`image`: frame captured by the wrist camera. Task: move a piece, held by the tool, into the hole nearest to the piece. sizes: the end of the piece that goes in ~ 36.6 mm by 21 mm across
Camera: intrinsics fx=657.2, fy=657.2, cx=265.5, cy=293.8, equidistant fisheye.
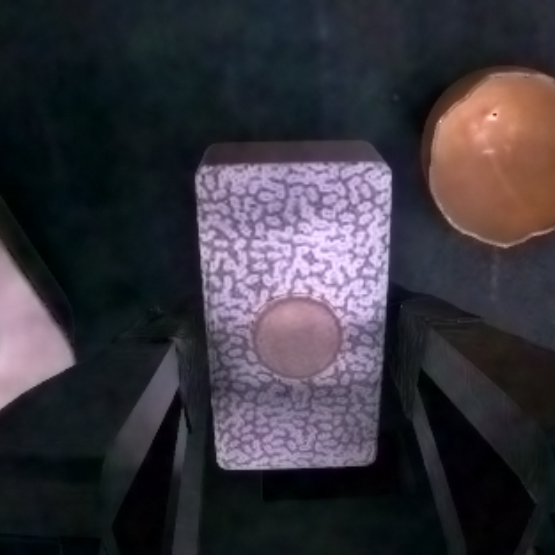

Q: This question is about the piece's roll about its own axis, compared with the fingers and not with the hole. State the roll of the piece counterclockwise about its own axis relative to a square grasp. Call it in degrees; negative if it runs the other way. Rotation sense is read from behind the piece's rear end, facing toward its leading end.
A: 0
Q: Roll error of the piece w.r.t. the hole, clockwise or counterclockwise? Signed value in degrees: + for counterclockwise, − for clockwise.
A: 0
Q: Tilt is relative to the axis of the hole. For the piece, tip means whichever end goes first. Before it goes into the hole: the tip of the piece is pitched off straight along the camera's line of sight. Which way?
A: Toward the lens
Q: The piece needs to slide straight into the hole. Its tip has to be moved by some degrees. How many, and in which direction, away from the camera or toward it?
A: 6 degrees, away from the camera.
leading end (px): [295, 442]
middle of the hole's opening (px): [335, 465]
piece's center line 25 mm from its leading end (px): [295, 353]
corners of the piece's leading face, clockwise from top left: [222, 418], [362, 414], [374, 466], [219, 471]
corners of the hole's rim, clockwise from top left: [260, 438], [401, 431], [417, 492], [261, 501]
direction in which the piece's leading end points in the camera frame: [0.02, 0.91, 0.42]
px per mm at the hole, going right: 4.0
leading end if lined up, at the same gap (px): [337, 441]
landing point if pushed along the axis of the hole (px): [295, 466]
